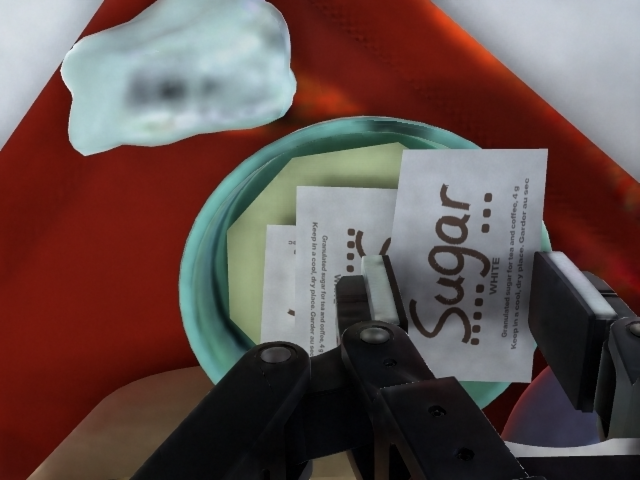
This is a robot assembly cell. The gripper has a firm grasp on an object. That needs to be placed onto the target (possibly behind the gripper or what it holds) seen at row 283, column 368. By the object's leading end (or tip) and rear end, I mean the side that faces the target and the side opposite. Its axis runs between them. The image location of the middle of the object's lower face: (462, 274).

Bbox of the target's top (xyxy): [314, 210, 426, 350]
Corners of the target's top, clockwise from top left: (314, 210), (426, 210), (416, 350), (314, 350)
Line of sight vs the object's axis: 29.7°
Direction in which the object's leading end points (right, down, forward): [-0.01, -0.41, 0.91]
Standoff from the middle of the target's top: 26.9 mm
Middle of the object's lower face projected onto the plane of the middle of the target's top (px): (442, 230)

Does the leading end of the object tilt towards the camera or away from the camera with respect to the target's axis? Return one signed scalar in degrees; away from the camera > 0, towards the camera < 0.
0.5

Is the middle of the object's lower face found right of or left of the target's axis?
Right

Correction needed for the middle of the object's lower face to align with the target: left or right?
Left

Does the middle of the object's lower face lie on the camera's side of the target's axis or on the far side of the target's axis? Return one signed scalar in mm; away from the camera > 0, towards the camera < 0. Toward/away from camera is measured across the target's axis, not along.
-10.1

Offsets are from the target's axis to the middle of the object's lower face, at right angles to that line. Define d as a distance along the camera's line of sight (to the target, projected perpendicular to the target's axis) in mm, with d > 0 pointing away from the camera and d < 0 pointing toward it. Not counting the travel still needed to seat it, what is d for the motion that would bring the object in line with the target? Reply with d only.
10.1
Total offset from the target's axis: 26.9 mm
